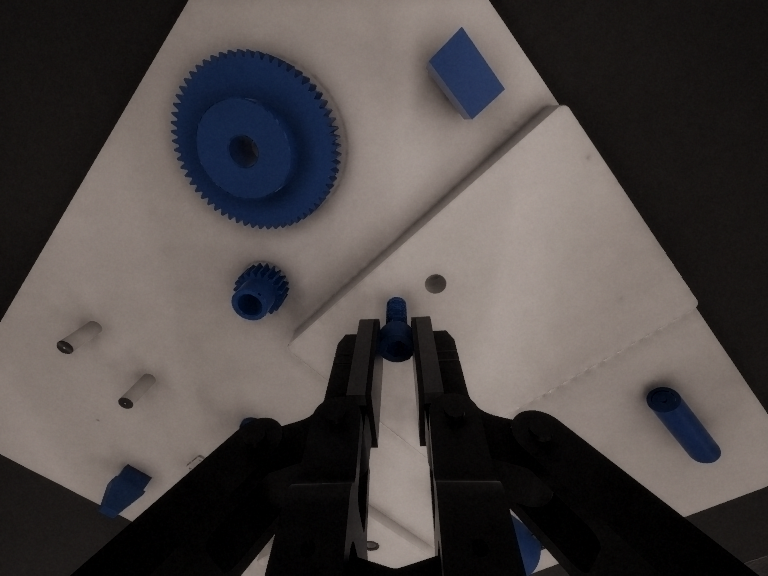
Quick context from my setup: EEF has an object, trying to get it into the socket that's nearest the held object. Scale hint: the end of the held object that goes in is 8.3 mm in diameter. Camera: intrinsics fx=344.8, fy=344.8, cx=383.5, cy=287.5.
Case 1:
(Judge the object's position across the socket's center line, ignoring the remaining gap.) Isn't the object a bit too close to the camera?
No
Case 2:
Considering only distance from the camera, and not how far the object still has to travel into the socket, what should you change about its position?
Move it closer to the camera
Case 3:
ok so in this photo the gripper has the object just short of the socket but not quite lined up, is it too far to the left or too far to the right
too far to the left
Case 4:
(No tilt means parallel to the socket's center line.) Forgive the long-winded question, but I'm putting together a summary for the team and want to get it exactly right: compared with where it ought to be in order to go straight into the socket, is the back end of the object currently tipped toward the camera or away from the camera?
Away
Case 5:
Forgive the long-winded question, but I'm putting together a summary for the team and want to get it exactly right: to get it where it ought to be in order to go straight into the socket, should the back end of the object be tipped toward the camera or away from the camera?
Toward
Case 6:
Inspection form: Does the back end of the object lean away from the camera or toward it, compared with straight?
The back end leans 4° away from the camera.
